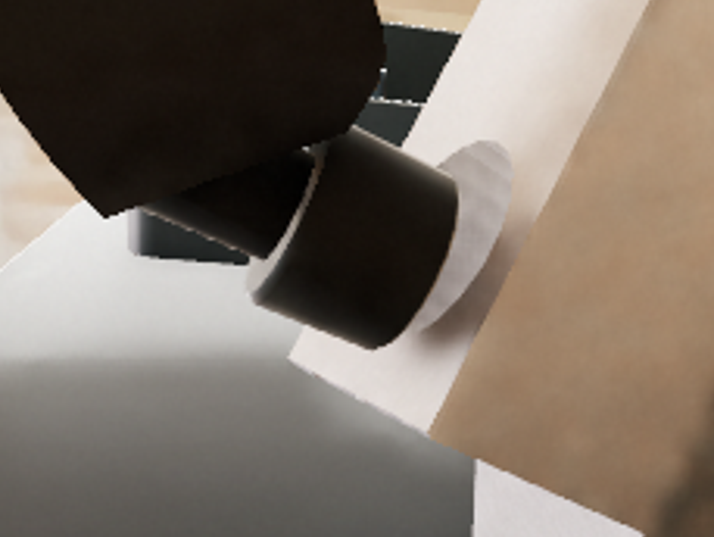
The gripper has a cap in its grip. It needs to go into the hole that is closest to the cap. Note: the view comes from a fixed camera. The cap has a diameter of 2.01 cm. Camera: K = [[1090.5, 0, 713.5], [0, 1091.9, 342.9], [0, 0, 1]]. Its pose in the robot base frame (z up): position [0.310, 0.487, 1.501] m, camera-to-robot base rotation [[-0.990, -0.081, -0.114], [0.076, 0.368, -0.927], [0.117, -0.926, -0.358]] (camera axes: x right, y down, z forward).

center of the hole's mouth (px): x=437, y=237
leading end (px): x=416, y=265
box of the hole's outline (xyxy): [368, 140, 512, 339]
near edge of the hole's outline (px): x=484, y=262
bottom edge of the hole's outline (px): x=378, y=334
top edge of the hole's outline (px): x=495, y=140
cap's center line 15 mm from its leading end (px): x=277, y=202
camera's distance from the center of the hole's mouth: 12.9 cm
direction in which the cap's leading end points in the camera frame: [0.77, 0.38, 0.52]
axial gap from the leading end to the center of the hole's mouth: 4.2 mm
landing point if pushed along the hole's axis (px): x=448, y=283
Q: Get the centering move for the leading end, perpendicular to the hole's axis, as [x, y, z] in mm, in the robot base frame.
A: [2.5, -8.4, 2.6]
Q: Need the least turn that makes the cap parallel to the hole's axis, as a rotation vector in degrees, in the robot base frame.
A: [-1, -7, 7]
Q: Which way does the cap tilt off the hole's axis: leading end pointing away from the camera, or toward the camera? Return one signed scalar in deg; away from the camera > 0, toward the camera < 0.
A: -9
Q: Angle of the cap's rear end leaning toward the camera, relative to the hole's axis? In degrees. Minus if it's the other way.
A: -9
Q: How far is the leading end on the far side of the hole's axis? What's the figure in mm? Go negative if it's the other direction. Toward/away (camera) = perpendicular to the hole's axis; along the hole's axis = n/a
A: -8.3
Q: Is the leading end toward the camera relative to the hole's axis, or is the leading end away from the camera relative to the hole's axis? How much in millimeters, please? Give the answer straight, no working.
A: toward, 8.3 mm
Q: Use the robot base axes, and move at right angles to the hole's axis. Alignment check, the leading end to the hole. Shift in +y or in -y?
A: -y
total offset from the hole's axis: 9.1 mm
